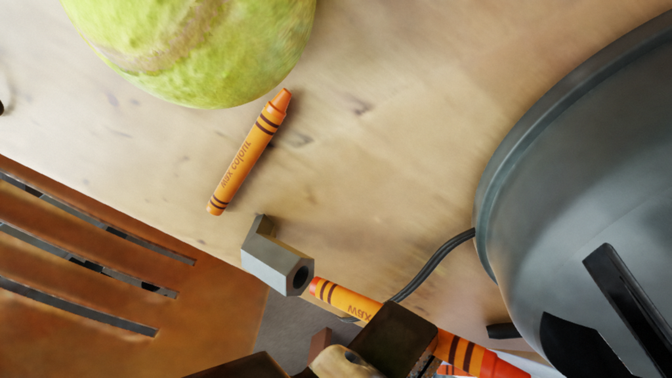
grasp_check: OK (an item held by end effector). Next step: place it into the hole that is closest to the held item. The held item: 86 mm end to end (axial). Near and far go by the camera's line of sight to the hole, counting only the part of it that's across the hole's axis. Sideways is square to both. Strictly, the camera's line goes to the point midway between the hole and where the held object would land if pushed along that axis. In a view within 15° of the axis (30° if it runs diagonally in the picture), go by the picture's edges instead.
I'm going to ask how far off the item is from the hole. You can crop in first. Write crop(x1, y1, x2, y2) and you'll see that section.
crop(260, 240, 380, 360)
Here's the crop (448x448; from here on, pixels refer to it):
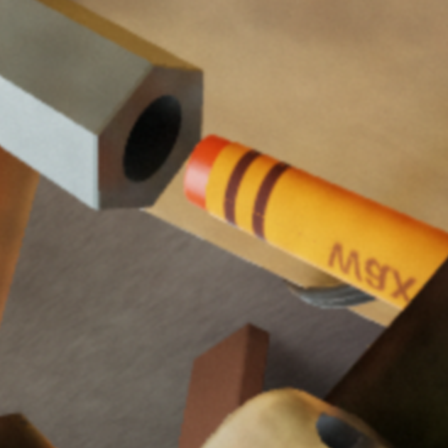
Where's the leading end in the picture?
(200, 167)
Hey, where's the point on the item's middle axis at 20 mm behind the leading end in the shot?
(325, 224)
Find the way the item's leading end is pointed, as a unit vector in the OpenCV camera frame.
[-0.75, -0.12, 0.64]
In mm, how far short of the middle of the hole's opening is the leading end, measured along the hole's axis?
8.7 mm
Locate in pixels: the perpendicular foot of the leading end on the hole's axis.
(202, 168)
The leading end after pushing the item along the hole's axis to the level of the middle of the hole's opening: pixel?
(150, 137)
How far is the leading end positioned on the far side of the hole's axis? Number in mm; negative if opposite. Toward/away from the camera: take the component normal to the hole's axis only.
-0.6
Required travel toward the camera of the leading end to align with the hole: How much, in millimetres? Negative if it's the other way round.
-0.6
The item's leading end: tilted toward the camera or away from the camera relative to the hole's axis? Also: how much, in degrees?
8° away
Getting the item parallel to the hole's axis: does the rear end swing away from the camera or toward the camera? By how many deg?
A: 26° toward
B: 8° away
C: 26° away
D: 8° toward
B
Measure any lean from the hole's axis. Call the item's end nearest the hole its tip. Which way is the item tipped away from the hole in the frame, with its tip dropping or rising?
dropping
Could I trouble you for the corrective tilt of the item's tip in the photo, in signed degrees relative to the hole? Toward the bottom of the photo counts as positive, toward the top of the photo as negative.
-5°
